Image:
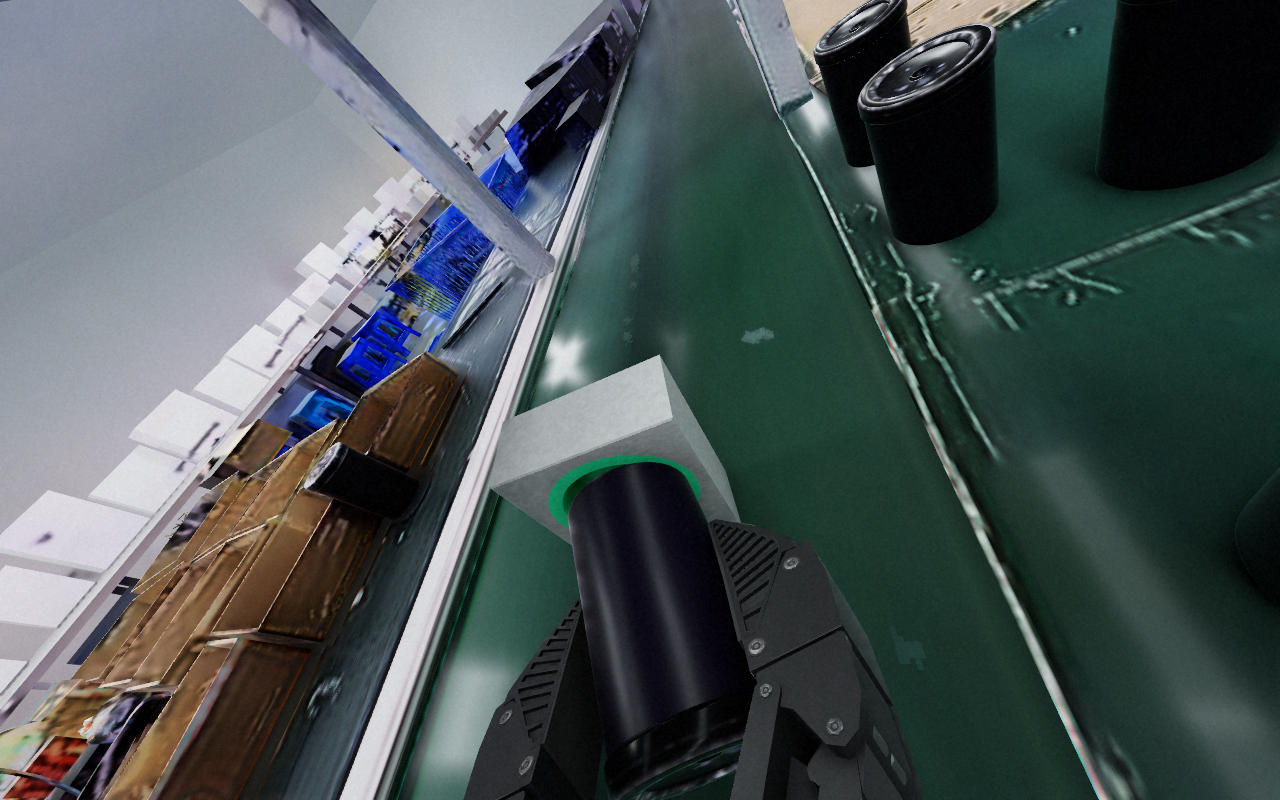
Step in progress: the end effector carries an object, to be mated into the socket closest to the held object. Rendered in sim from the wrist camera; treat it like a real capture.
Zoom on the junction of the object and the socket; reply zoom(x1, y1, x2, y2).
zoom(390, 240, 950, 800)
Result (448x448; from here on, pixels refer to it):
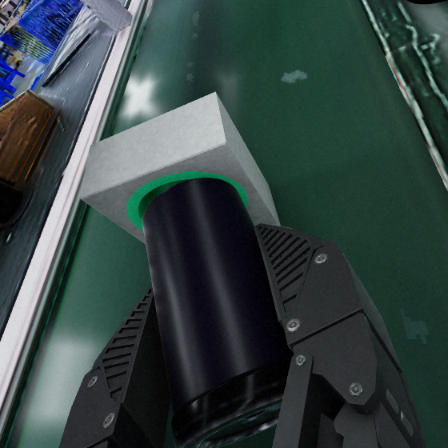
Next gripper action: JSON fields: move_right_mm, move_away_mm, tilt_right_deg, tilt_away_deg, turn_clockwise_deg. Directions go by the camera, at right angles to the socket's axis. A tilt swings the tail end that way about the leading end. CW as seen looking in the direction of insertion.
{"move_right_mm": -2.4, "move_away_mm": 8.4, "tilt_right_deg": -10, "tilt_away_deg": 5, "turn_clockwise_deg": 0}
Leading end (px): (192, 212)
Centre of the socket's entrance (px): (188, 209)
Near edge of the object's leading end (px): (189, 179)
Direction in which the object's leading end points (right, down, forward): [-0.27, -0.61, 0.75]
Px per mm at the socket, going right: 1.6
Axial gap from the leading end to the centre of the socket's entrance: 7 mm
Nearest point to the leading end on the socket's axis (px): (189, 219)
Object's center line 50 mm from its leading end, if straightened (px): (200, 301)
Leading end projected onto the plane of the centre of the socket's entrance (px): (191, 201)
